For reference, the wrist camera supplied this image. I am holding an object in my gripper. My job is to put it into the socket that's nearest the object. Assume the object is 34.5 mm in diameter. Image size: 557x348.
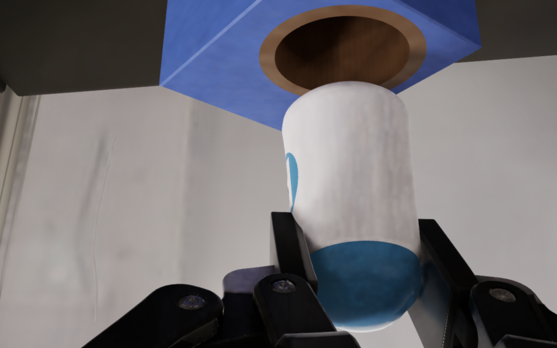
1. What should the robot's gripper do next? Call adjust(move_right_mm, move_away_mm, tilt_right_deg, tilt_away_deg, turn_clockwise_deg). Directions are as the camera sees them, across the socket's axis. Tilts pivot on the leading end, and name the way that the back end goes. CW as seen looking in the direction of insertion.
adjust(-0.1, -8.1, -2, 9, 0)
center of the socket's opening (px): x=341, y=57
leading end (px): x=344, y=117
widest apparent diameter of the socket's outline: 135 px
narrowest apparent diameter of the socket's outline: 76 px
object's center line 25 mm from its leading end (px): x=351, y=194
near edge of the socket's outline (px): x=339, y=16
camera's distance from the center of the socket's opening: 18.6 cm
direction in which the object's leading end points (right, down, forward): [0.01, -0.82, 0.57]
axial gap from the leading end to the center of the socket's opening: 14 mm
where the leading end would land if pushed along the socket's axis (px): x=342, y=74
